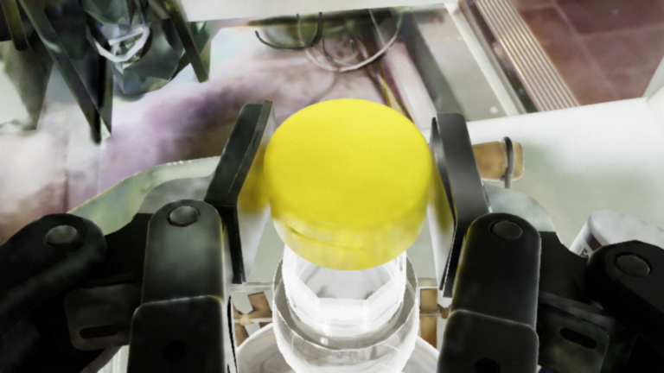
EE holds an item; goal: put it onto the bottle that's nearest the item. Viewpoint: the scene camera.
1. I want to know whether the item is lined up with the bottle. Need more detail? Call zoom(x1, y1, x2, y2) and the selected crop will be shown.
zoom(160, 70, 460, 370)
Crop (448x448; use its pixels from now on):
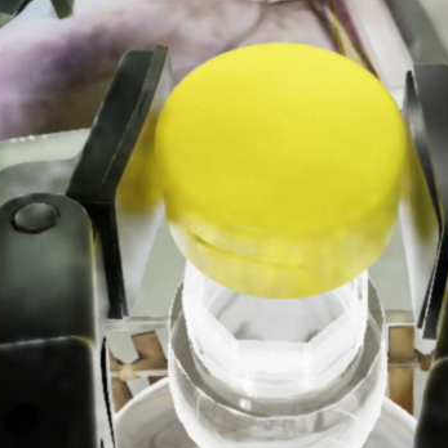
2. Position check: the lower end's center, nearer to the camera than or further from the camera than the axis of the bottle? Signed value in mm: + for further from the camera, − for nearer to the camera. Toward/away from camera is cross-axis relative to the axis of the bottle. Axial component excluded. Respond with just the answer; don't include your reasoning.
+8
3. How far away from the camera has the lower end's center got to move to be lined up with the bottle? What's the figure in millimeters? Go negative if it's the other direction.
-8
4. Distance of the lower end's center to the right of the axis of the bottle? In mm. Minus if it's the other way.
+1
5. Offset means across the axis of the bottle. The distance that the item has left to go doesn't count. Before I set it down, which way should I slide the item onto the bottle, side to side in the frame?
Left
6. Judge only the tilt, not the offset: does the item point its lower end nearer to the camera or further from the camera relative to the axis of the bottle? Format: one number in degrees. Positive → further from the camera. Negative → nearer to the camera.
+1
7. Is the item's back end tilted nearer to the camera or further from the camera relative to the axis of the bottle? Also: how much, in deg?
nearer, 1 degree
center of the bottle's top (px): x=276, y=267
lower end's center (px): x=281, y=198
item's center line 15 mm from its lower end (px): x=280, y=134
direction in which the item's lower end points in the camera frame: [0.03, 0.60, 0.80]
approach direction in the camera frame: [0.01, 0.62, 0.79]
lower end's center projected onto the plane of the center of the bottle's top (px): x=281, y=225
